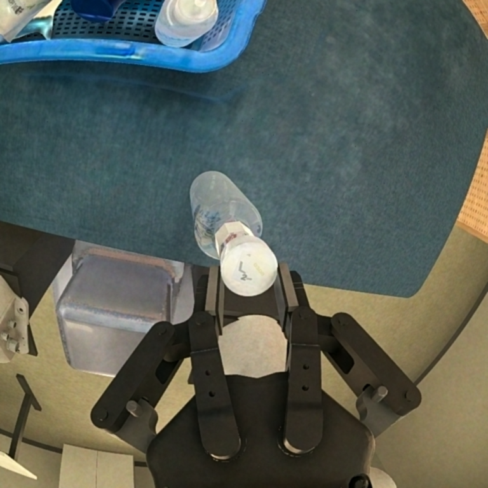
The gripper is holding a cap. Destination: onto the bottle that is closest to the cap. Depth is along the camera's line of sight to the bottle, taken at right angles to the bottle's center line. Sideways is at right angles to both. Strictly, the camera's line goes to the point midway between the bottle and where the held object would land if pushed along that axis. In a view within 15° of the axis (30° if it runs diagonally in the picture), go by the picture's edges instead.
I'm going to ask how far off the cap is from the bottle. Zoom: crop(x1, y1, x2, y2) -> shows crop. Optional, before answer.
crop(200, 200, 300, 300)
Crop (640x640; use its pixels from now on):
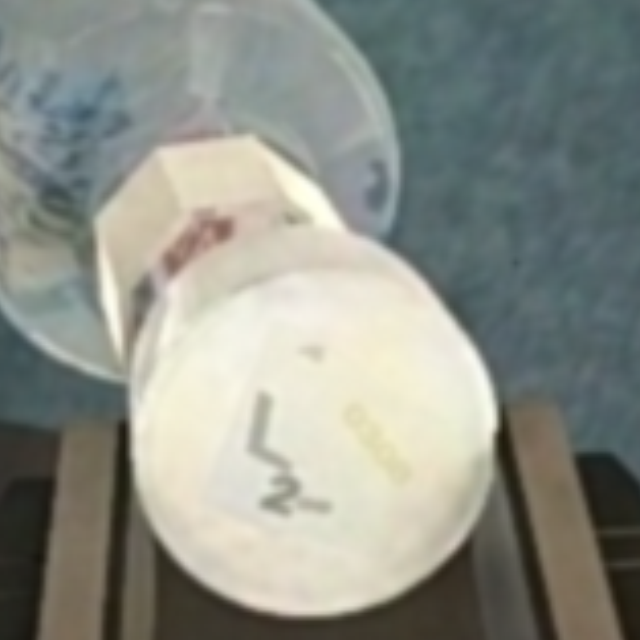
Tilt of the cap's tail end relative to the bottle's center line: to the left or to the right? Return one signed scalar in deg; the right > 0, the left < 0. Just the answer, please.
-2
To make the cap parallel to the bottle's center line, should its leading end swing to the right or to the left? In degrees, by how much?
Left, 2 degrees
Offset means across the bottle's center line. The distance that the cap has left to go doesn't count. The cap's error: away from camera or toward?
Away from the camera.
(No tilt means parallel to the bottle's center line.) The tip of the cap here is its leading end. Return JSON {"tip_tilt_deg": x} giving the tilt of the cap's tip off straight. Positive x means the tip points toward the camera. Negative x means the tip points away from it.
{"tip_tilt_deg": -15}
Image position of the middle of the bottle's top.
[245, 316]
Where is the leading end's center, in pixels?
[293, 381]
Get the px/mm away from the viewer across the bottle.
8.3
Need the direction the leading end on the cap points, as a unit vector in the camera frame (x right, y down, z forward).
[-0.10, -0.24, 0.97]
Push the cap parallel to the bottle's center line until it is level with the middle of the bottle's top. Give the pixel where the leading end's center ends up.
[275, 343]
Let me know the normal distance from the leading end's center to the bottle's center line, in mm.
4.8 mm
